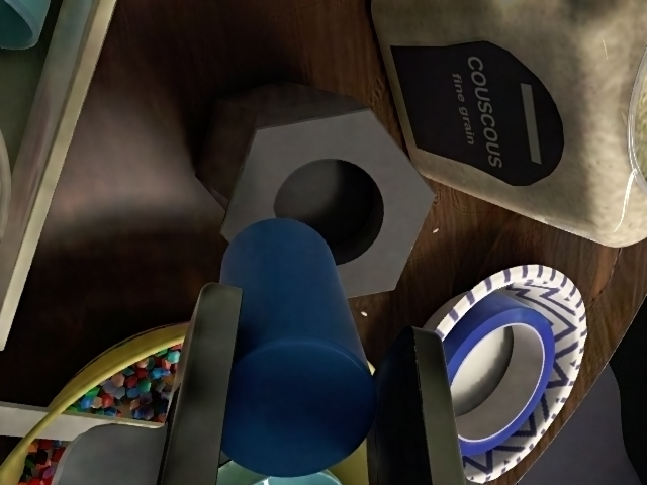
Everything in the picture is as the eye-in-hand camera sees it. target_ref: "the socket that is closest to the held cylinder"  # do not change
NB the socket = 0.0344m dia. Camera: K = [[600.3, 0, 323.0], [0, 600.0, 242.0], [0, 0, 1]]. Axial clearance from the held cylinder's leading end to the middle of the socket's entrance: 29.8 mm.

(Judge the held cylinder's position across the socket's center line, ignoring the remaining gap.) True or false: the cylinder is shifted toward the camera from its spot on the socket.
False
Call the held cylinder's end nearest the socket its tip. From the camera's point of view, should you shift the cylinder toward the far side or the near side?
The near side
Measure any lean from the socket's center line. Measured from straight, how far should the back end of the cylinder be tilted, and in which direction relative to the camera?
3°, toward the camera
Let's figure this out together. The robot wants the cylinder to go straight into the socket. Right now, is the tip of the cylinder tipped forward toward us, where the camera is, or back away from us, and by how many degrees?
Forward toward us, 3 degrees.
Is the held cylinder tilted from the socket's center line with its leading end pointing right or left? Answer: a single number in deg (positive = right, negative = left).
-1
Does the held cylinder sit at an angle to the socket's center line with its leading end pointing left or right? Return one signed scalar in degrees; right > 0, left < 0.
-1
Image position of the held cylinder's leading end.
(278, 270)
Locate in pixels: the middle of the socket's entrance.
(328, 213)
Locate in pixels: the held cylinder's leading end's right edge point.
(333, 259)
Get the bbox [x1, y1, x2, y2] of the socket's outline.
[272, 158, 384, 266]
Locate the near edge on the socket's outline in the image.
(320, 159)
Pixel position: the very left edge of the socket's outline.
(273, 223)
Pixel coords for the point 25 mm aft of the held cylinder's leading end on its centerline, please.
(282, 315)
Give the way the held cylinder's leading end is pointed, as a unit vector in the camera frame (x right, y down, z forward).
[-0.11, -0.37, 0.92]
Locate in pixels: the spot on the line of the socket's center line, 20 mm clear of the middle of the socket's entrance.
(335, 233)
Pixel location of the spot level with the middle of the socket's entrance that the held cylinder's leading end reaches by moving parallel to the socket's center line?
(277, 235)
